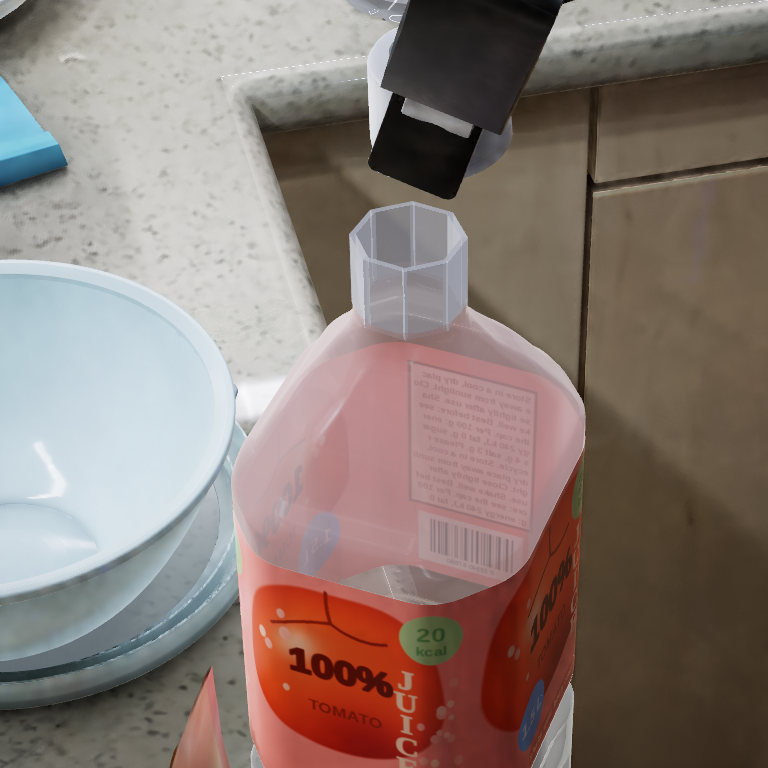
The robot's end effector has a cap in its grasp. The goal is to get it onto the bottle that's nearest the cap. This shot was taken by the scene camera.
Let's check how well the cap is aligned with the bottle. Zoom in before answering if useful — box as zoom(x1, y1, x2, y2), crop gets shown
zoom(260, 50, 560, 350)
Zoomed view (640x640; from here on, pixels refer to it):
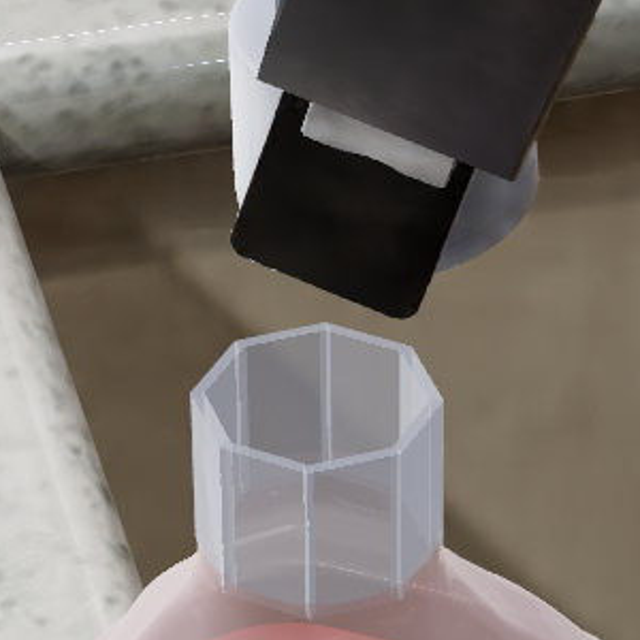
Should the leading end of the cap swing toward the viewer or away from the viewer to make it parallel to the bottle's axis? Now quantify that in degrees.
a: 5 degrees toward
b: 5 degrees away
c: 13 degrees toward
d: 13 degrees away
a
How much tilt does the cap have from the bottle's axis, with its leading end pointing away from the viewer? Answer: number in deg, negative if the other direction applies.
5
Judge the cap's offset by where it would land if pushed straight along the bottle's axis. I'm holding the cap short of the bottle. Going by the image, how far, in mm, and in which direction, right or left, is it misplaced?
8 mm, right
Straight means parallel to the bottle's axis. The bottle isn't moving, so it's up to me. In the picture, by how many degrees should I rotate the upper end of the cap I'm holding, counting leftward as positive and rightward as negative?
-5°
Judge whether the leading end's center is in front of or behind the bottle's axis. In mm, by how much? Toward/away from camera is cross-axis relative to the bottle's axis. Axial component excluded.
12 mm behind
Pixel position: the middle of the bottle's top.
(316, 396)
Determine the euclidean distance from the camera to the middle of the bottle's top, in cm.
54.1 cm
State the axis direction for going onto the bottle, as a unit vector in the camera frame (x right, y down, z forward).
[0.02, 0.76, 0.65]
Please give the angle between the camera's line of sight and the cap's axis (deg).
51
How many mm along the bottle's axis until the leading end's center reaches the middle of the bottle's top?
19 mm
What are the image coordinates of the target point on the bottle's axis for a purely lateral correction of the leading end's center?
(314, 248)
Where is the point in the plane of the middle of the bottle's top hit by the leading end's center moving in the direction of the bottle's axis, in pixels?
(388, 331)
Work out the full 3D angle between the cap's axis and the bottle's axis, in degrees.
7
